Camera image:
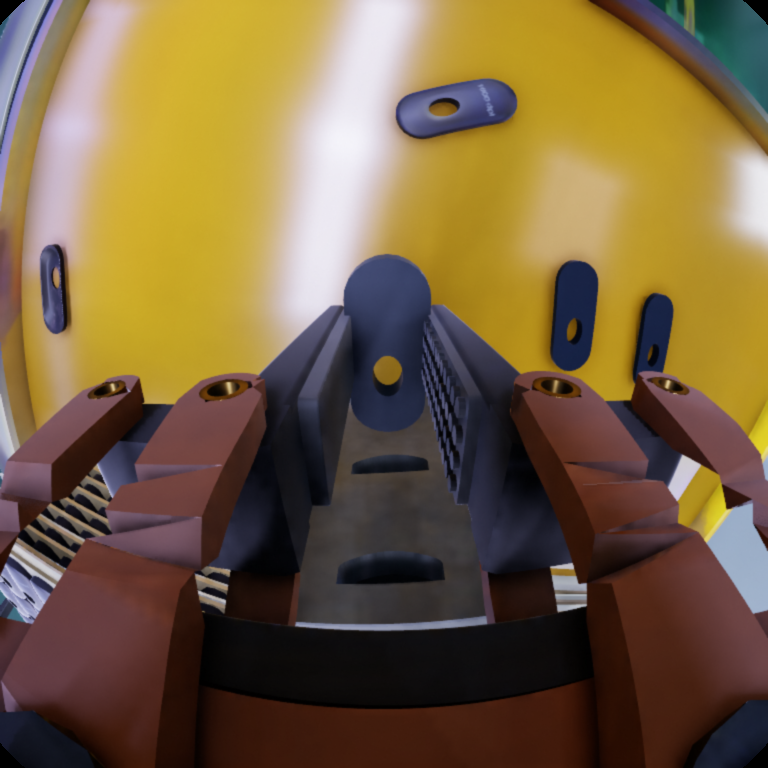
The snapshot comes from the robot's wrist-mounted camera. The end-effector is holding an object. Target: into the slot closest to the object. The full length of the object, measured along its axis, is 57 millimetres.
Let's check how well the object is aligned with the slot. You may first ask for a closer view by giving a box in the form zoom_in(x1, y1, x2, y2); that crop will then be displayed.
zoom_in(180, 180, 580, 580)
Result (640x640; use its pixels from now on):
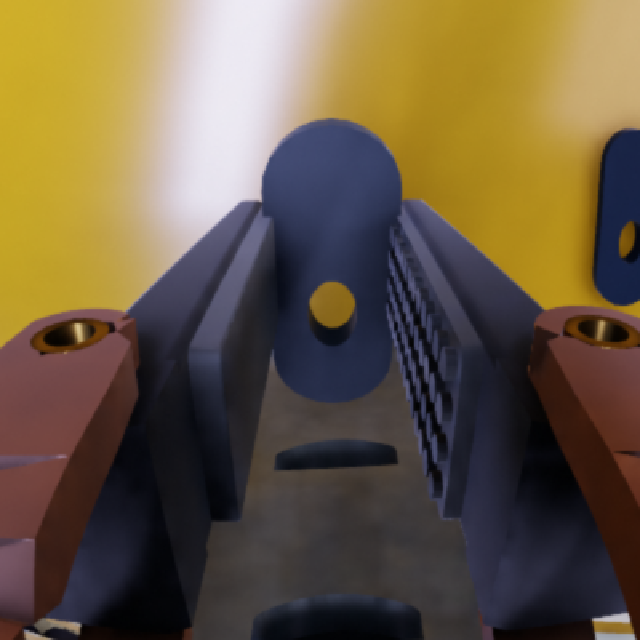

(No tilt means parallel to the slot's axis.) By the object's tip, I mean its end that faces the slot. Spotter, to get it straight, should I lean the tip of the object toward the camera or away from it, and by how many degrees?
Toward the camera, 10°

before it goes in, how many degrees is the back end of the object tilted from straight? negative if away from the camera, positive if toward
+10°

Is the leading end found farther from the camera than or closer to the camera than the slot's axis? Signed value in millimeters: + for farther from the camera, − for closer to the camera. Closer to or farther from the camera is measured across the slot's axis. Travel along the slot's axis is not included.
-1.8

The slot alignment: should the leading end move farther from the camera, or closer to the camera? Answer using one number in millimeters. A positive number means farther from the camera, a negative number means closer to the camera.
1.8

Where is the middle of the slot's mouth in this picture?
[335, 453]

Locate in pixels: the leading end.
[332, 394]

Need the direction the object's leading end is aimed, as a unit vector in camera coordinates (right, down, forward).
[0.01, 0.83, 0.55]

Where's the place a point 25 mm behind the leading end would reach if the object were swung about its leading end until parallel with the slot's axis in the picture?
[323, 281]

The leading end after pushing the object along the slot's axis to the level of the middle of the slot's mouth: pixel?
[337, 457]
